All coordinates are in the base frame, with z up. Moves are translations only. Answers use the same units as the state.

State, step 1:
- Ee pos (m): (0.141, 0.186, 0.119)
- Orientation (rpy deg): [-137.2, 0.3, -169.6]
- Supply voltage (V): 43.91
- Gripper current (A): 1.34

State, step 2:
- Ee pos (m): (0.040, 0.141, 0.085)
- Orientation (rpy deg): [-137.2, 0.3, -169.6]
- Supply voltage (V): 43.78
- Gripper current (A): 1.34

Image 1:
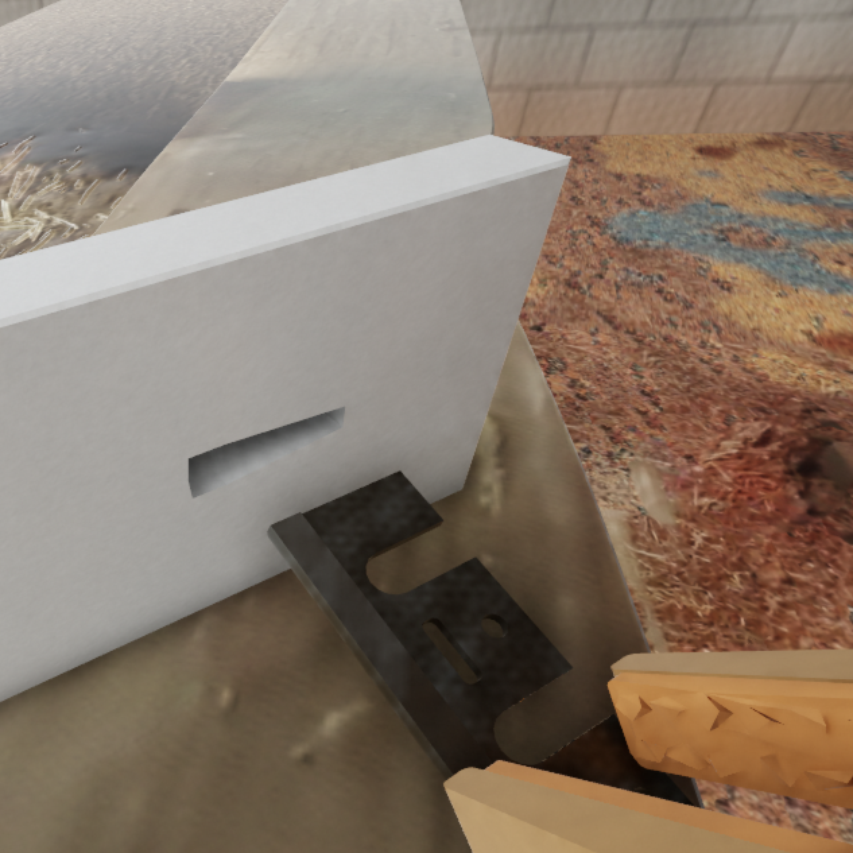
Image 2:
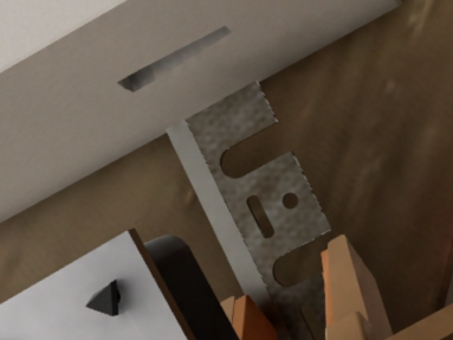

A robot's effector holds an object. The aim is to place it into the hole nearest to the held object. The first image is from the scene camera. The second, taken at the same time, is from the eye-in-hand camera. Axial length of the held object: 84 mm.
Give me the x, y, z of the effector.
(0.040, 0.141, 0.085)
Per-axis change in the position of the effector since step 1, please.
(-0.101, -0.045, -0.034)
